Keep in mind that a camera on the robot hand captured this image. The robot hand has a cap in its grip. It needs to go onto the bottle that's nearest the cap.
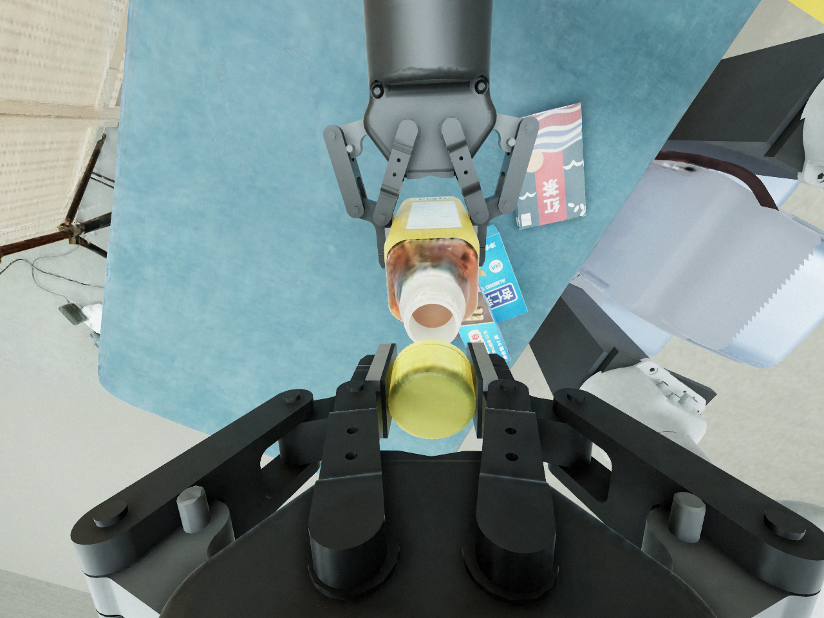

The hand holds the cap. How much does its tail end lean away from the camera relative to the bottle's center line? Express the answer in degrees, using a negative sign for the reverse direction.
0

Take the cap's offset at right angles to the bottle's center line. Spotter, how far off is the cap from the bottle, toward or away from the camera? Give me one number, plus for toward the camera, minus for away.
-6 mm

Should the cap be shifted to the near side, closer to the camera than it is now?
Yes

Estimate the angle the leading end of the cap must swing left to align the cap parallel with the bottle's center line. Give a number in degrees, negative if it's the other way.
0
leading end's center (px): [431, 372]
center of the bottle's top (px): [432, 325]
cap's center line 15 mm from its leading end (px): [431, 396]
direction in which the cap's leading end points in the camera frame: [0.04, -0.42, 0.90]
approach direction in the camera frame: [0.05, -0.42, 0.91]
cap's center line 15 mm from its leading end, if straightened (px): [431, 396]
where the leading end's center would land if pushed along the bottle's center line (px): [431, 336]
